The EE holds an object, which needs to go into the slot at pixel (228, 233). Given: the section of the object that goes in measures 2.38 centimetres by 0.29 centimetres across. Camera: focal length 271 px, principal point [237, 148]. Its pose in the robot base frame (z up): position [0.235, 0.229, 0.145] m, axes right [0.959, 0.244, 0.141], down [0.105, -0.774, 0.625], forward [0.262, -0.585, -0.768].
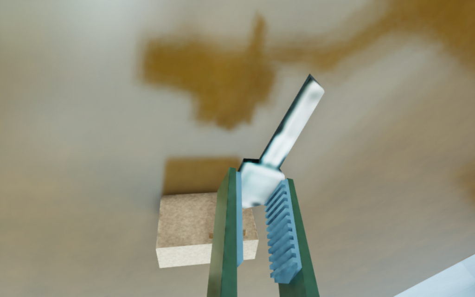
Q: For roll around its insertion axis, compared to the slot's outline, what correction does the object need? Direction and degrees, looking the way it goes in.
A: Counterclockwise 12.1°

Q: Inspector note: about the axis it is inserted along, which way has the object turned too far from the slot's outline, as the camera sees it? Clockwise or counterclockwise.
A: clockwise
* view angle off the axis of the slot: 34.0°
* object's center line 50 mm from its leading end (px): [274, 151]
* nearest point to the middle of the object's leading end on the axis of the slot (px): [230, 204]
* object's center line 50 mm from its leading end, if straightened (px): [250, 141]

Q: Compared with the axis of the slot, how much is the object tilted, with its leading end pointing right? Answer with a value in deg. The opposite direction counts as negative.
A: -14.2
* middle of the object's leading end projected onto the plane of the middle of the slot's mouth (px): [237, 234]
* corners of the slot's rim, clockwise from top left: [208, 232], [245, 229], [247, 235], [209, 238]

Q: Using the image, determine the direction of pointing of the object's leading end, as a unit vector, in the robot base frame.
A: [-0.05, -0.99, -0.13]

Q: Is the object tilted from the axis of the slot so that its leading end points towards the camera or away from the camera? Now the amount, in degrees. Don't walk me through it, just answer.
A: away, 4.4°
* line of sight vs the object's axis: 38.2°

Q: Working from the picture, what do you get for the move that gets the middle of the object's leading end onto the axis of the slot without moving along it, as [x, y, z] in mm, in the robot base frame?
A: [-6.6, -1.2, -1.4]
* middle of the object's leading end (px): [241, 206]

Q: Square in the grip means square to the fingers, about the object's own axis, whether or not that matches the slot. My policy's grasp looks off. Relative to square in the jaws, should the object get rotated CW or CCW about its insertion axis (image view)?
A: CCW
